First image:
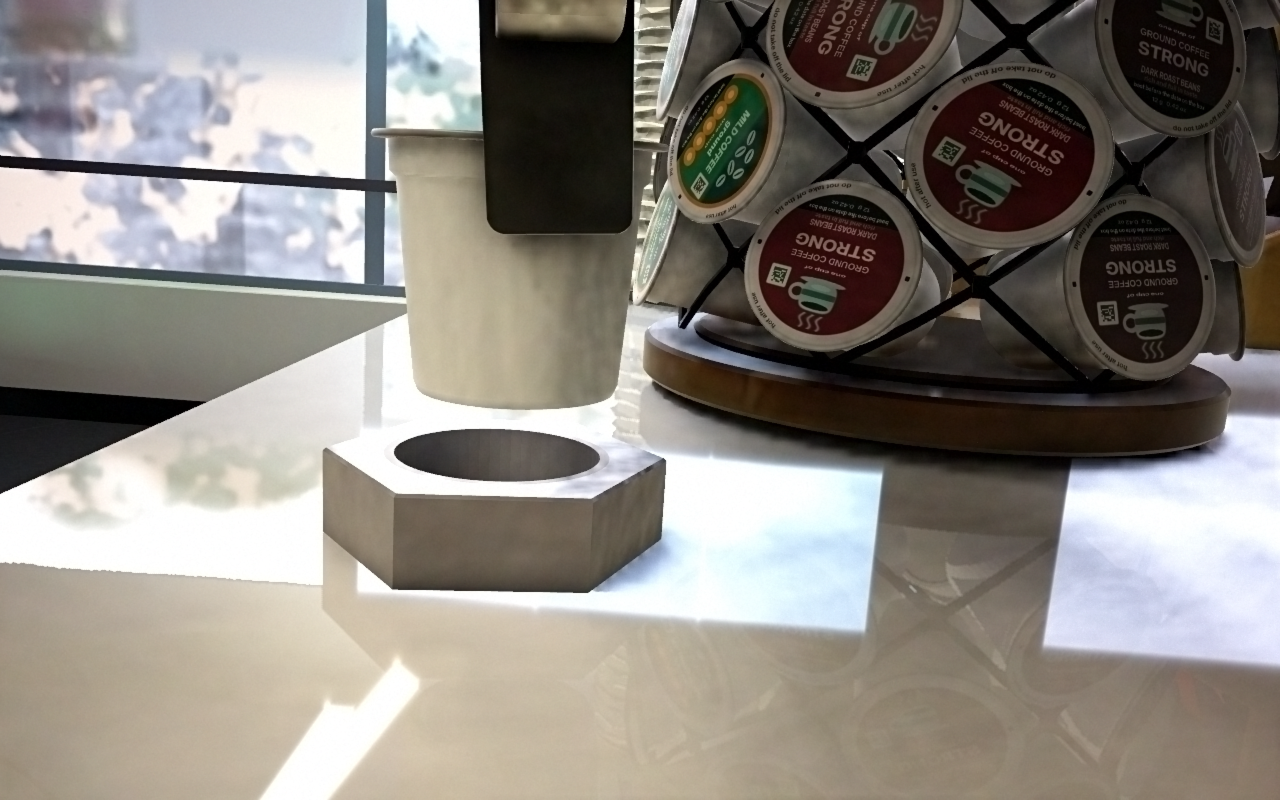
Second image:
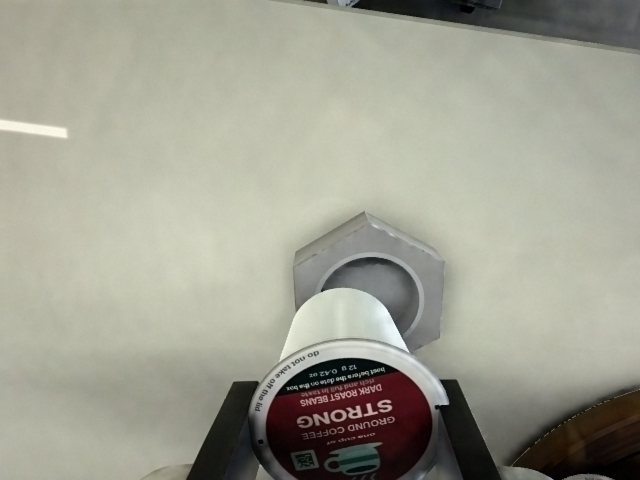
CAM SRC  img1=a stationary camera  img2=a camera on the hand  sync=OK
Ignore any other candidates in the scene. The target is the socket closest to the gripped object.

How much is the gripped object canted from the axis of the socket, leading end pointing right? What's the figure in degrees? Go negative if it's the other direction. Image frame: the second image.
0
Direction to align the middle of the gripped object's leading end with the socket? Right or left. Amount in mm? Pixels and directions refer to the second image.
11.5 mm right
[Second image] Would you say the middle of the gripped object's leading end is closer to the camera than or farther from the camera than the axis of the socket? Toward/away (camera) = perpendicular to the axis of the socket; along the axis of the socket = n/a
farther
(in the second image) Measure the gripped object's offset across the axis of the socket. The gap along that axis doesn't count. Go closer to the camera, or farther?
Closer.
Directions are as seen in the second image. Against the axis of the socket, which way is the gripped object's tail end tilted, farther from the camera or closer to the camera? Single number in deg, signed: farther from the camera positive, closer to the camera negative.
-1
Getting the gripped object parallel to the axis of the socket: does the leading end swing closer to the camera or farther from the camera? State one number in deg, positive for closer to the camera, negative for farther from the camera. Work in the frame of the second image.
1
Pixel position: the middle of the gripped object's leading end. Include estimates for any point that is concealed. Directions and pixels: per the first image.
(516, 390)
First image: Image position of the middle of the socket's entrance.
(498, 452)
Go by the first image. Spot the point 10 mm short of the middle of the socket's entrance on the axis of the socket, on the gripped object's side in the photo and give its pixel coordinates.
(500, 402)
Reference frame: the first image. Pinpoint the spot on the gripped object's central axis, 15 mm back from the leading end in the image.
(518, 308)
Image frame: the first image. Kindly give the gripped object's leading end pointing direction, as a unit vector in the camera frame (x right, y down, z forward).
[-0.05, 0.98, 0.21]
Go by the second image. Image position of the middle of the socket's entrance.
(368, 304)
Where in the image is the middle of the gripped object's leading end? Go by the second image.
(341, 332)
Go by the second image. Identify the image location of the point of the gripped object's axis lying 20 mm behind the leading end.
(344, 367)
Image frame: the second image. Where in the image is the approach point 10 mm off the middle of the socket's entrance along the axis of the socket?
(371, 317)
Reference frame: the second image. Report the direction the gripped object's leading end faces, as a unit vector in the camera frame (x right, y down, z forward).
[0.01, -0.31, 0.95]
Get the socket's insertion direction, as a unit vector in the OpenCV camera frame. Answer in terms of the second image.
[0.01, -0.32, 0.95]
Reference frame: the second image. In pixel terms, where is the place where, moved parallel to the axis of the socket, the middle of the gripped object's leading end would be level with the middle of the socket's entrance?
(340, 311)
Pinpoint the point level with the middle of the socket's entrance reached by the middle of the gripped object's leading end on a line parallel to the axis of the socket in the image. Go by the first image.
(512, 468)
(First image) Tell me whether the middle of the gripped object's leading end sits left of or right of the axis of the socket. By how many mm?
2.9 mm right
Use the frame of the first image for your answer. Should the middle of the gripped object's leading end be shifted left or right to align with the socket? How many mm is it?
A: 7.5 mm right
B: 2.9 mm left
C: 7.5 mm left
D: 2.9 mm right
B
